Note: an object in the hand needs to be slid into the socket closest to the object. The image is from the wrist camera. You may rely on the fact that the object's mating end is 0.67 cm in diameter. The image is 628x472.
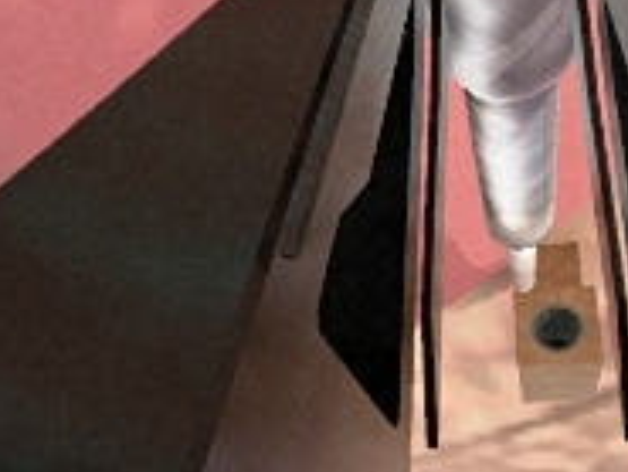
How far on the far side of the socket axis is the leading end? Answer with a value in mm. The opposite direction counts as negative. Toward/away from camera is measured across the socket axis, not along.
7.2

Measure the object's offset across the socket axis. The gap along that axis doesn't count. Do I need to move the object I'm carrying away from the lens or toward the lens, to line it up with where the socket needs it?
I need to move it toward the lens.

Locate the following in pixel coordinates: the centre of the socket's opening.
(557, 327)

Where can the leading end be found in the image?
(523, 281)

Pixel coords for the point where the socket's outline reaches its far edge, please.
(556, 307)

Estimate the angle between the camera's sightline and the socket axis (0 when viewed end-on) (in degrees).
14.4 degrees

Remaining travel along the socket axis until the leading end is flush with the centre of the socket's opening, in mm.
Hard to tell from nearly end-on: about 0 to 19 mm. A side view would help.

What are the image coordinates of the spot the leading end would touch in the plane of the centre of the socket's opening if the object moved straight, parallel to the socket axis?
(524, 296)

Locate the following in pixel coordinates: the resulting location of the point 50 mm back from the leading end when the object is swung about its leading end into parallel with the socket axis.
(517, 188)
